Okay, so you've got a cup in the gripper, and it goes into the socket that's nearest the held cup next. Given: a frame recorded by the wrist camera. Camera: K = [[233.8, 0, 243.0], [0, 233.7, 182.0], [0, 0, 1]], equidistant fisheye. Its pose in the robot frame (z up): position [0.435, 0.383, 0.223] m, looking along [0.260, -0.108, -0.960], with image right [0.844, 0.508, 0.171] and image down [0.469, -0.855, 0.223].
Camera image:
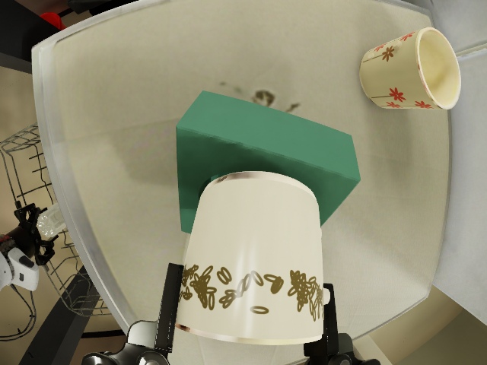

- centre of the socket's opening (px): (250, 209)
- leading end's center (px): (259, 199)
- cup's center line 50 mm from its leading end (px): (251, 295)
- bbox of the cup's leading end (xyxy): [205, 168, 314, 220]
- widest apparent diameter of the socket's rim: 108 px
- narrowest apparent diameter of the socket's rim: 62 px
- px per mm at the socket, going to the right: 1.6
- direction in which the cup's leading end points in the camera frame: [0.10, -0.86, 0.51]
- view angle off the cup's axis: 63°
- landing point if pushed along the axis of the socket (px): (261, 190)
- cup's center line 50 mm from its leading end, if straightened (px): (239, 290)

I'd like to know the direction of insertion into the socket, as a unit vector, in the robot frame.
[0.00, 0.66, -0.75]

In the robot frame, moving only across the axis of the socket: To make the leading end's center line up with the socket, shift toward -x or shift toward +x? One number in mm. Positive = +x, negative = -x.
5.0

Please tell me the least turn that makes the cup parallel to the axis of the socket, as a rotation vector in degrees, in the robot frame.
[-7, -8, -7]

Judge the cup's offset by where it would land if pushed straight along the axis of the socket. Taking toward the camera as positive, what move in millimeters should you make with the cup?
-20.4 mm

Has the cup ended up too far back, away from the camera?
No

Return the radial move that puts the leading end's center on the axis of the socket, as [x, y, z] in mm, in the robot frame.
[5.0, -15.1, -13.3]

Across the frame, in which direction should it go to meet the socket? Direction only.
left

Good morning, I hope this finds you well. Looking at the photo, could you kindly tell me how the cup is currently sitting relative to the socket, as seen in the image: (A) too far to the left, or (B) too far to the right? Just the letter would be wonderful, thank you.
B

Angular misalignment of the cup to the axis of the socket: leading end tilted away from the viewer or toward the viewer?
toward

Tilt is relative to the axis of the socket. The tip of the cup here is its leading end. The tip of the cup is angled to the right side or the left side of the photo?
It is angled to the left side.
